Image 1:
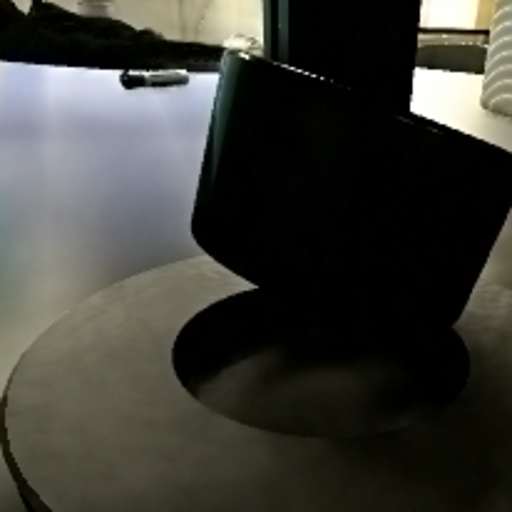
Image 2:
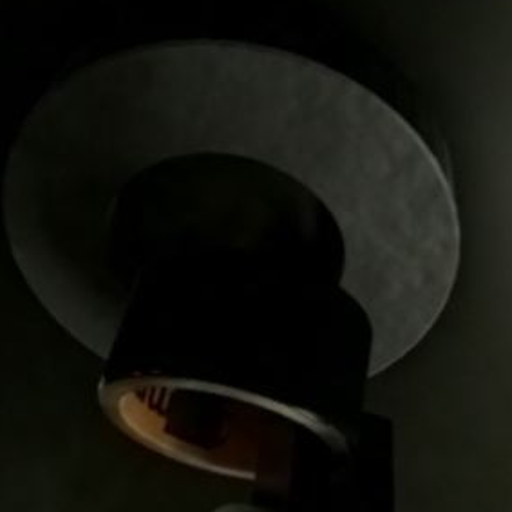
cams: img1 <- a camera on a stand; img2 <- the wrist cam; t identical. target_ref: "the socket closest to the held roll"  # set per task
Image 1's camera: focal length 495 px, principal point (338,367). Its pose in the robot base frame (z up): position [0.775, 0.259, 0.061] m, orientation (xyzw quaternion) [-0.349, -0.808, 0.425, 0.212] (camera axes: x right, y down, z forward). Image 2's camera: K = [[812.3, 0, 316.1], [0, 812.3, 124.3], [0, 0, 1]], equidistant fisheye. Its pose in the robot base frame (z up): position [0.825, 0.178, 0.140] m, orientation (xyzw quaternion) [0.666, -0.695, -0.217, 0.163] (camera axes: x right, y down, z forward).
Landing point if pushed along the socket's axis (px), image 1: (328,314)
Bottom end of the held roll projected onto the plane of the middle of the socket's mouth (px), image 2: (257,283)
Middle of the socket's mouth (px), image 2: (222,254)
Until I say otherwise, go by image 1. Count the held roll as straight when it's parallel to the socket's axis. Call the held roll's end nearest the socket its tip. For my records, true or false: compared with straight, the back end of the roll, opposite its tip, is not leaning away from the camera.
False
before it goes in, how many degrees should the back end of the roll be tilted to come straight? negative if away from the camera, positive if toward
+6°
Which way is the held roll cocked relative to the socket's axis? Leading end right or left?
Left
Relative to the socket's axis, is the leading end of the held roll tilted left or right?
Left
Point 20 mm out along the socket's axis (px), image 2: (206,326)
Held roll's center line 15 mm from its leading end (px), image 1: (358,177)
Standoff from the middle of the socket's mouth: 9.3 mm
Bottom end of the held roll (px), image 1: (330,265)
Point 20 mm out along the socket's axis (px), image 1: (327,221)
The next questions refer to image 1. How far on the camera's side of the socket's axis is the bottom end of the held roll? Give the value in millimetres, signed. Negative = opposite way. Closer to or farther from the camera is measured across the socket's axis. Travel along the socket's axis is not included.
-9.9
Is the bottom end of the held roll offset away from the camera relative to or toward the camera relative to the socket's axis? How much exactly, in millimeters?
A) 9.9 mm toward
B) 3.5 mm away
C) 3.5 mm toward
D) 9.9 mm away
D
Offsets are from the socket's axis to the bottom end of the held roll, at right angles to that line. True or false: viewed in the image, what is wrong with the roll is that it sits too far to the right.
True
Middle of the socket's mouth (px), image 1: (323,341)
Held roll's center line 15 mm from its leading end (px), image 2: (233,384)
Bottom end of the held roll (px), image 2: (251,315)
